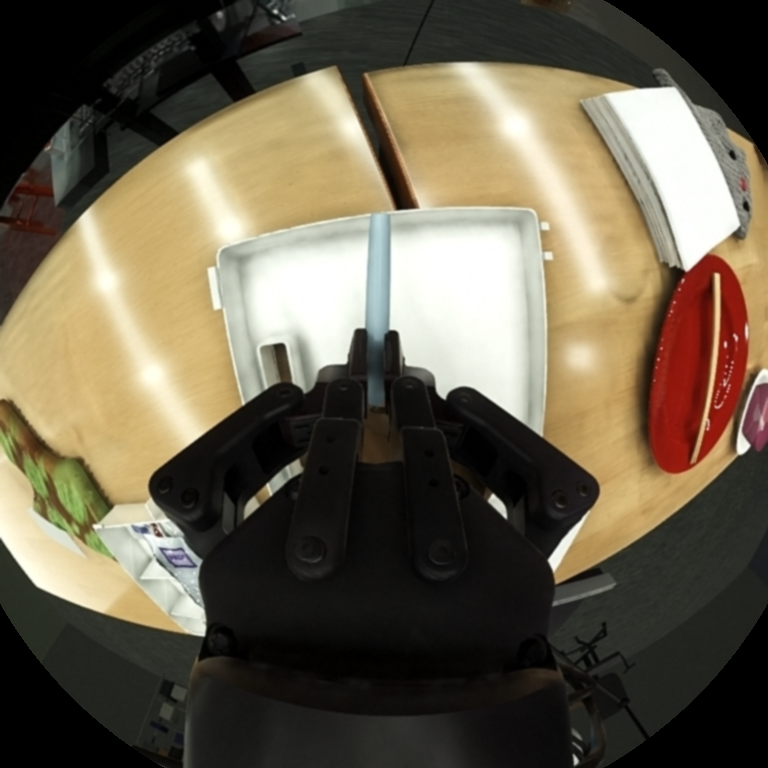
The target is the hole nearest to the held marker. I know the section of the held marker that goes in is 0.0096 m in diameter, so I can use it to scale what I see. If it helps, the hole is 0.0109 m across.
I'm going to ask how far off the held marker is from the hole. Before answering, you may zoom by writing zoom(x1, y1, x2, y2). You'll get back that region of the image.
zoom(340, 330, 440, 430)
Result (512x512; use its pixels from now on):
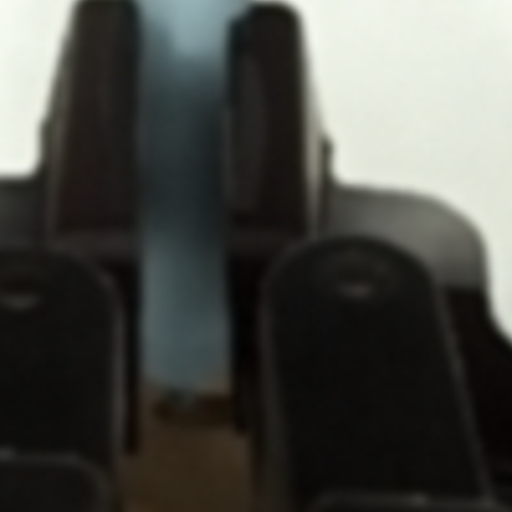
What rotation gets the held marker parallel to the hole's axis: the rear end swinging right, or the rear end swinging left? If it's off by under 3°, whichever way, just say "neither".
neither
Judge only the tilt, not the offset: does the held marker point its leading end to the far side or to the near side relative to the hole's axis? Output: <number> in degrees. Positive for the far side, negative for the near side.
+21
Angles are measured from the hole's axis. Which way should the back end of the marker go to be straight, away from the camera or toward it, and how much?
Away from the camera, 21 degrees.
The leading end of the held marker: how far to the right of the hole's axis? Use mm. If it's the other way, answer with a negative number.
-2.2
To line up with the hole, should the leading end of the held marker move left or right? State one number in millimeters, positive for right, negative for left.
+2.2
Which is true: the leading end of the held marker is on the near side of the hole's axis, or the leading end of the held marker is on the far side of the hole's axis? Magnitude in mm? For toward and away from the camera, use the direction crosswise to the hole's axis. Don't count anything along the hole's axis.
Near side, 1.5 mm
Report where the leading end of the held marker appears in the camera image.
x=181, y=405
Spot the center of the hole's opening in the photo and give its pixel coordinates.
x=202, y=410
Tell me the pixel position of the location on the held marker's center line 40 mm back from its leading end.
x=189, y=74
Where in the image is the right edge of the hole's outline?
x=253, y=410
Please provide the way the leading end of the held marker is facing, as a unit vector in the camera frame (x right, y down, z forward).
[-0.04, 0.80, 0.60]
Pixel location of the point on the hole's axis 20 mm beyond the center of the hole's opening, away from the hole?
x=203, y=228
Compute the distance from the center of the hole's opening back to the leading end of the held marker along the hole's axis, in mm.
1.1 mm
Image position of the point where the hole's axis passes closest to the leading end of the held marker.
x=202, y=400
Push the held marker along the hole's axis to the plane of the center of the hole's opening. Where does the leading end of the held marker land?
x=181, y=415
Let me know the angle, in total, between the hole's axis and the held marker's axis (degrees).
21°
